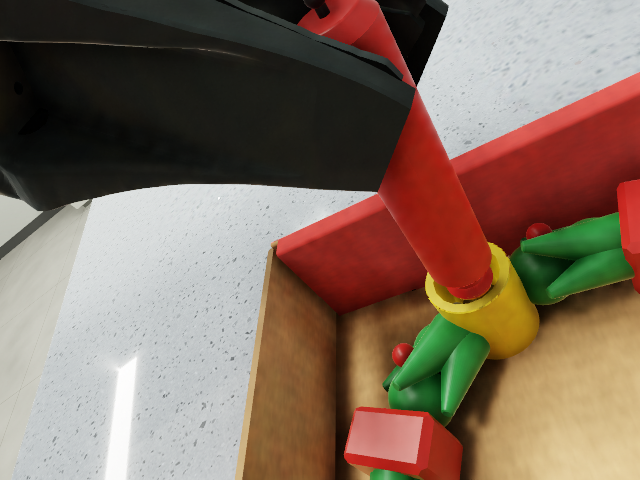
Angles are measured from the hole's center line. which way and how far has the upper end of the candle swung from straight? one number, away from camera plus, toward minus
-3°
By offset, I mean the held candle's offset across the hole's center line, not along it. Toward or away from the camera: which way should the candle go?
Away from the camera
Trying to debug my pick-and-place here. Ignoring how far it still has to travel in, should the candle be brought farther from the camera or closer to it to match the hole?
Farther
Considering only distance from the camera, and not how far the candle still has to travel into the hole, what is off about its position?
It is too close to the camera
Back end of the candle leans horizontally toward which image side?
Right
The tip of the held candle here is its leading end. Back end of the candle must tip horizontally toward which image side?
Left
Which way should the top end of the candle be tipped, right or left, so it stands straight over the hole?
It should be tipped left.
